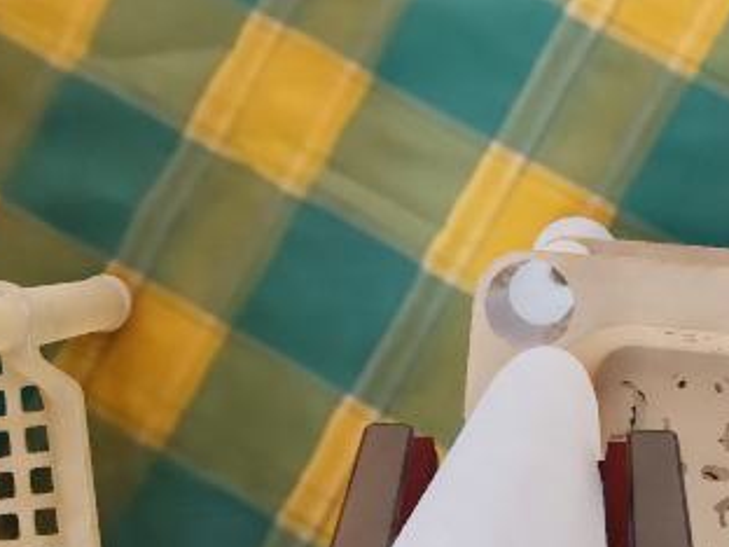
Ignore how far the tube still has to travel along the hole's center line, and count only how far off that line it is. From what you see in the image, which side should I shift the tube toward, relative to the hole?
The left

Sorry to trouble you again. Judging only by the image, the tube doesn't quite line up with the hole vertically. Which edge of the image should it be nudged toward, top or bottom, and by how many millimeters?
Top, 12.2 mm
